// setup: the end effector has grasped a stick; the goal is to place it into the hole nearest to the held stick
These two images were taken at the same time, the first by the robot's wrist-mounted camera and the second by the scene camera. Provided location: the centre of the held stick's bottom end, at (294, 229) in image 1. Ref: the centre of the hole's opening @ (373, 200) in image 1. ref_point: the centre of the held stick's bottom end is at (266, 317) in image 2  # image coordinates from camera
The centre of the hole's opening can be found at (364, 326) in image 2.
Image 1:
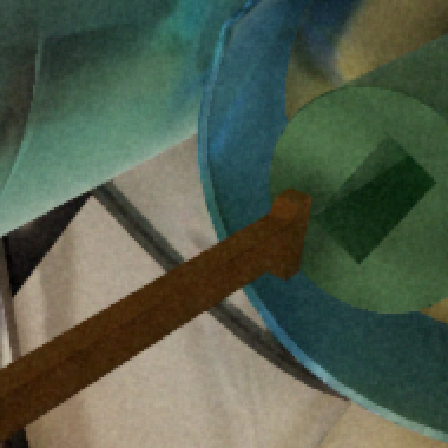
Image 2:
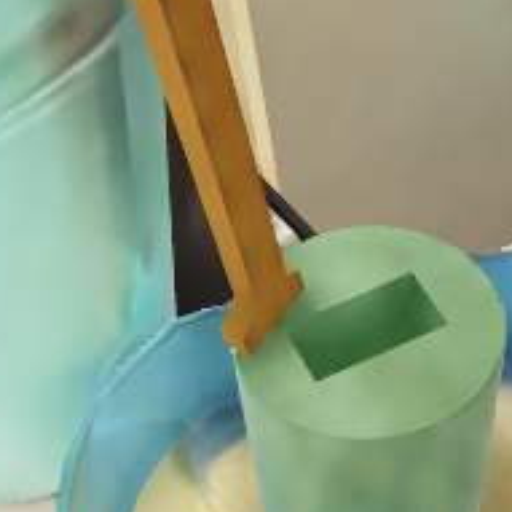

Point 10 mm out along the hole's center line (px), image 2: (363, 265)

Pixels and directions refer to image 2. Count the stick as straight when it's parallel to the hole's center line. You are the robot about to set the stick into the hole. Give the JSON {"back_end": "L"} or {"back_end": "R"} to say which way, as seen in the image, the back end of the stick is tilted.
{"back_end": "L"}

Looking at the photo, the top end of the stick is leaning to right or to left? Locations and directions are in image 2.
left
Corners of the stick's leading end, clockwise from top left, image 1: (289, 187), (312, 195), (299, 271), (277, 262)
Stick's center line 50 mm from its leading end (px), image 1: (46, 382)
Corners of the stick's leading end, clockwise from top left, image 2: (282, 277), (305, 287), (249, 358), (226, 346)
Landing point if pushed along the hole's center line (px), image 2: (268, 331)
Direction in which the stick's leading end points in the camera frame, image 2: [0.34, 0.50, 0.80]
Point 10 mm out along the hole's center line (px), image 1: (342, 221)

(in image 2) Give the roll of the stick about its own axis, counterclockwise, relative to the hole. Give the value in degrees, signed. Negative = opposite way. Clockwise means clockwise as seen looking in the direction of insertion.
+29
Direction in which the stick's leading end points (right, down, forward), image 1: [0.58, -0.17, 0.80]
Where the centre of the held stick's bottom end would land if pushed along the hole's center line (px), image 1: (303, 224)
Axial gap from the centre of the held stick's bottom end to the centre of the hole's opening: 2.6 mm
